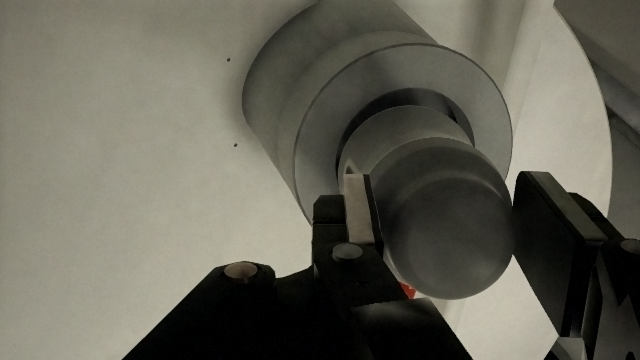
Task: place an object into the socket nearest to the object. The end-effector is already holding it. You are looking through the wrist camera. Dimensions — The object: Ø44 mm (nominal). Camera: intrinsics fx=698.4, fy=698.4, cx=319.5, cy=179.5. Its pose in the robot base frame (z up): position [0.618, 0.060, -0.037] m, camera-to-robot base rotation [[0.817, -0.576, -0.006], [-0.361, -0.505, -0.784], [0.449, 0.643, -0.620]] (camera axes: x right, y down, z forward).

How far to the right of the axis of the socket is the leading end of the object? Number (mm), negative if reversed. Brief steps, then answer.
Leading end at (407, 174), socket at (406, 160)
Gap along the axis ≈ 9.2 mm
Pushed straight in, it lands at (397, 165)
Its miss has a component of 8.9 px to the left
Scale that way ≈ 2.89 px/mm
Offset = 8.9 / 2.89 = 3.1 mm
Answer: -3.1
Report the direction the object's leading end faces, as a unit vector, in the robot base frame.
[0.10, -0.64, -0.76]
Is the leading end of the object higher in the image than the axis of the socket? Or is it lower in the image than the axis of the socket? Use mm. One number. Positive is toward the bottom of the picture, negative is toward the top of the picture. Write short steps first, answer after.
Leading end at (407, 174), socket at (406, 160)
Gap along the axis ≈ 9.2 mm
Pushed straight in, it lands at (397, 165)
Its miss has a component of 4.3 px toward the bottom of the picture
Scale that way ≈ 2.89 px/mm
Offset = 4.3 / 2.89 = 1.5 mm
Answer: 1.5
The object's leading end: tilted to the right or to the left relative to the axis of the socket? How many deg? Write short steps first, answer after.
Leading end at (407, 174)
50 mm back along its center line: (437, 218)
If it were straight, that would be at (475, 239)
The difference has a component of 37.6 px to the left
At about 3.76 px/mm, that's 37.6 / 3.76 = 10.0 mm
Its rear end leans asin(10.0 / 50) = 12° that way, so its leading end points to the right
Answer: right, 12 degrees
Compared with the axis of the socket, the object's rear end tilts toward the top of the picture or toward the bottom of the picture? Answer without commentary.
up
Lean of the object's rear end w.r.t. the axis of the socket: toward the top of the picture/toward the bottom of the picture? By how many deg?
up, 7 degrees
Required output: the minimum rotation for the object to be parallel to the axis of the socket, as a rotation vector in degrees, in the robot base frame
[12, 5, -3]
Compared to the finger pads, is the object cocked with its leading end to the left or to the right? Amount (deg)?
left, 1 degree
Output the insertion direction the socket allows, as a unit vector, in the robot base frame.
[0.00, -0.47, -0.89]
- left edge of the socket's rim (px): (335, 165)
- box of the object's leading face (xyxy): [337, 105, 476, 240]
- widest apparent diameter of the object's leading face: 140 px
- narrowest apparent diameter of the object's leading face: 133 px
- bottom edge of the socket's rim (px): (403, 227)
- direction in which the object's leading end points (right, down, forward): [-0.03, -0.23, 0.97]
